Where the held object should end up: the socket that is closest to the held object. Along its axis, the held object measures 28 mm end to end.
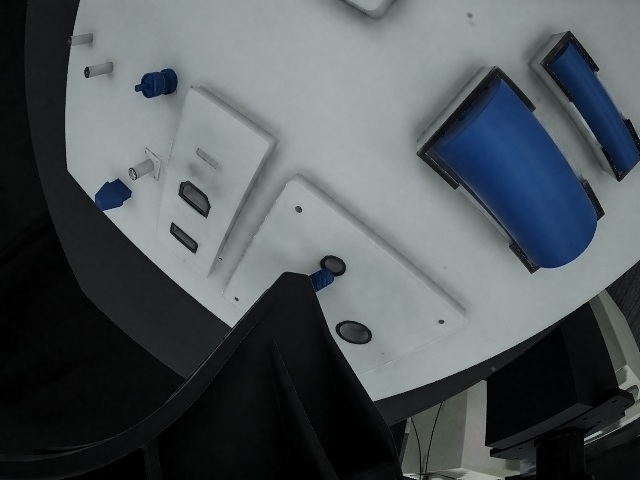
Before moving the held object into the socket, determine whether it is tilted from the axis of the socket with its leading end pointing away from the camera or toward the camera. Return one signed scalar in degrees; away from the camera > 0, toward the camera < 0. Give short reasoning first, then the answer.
Leading end at (327, 276)
10 mm back along its center line: (313, 282)
If it were straight, that would be at (320, 290)
The difference has a component of 2.1 px toward the camera
At about 1.48 px/mm, that's 2.1 / 1.48 = 1.4 mm
Its rear end leans asin(1.4 / 10) = 8° that way, so its leading end points away from the camera
Final answer: 8
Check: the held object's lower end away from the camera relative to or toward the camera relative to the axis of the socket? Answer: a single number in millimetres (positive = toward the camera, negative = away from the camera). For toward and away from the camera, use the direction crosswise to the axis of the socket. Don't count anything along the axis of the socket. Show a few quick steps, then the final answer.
Leading end at (327, 276), socket at (333, 266)
Gap along the axis ≈ 3.3 mm
Pushed straight in, it lands at (329, 271)
Its miss has a component of 6.7 px away from the camera
Scale that way ≈ 1.51 px/mm
Offset = 6.7 / 1.51 = 4.4 mm
Final answer: -4.4
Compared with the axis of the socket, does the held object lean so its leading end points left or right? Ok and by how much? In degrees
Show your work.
Leading end at (327, 276)
10 mm back along its center line: (313, 282)
If it were straight, that would be at (320, 290)
The difference has a component of 8.7 px left
At about 2.21 px/mm, that's 8.7 / 2.21 = 3.9 mm
Its rear end leans asin(3.9 / 10) = 23° that way, so its leading end points right
Final answer: Right, 23°
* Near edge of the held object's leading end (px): (330, 270)
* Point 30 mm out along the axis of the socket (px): (310, 311)
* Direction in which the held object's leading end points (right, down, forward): [0.62, -0.20, 0.76]
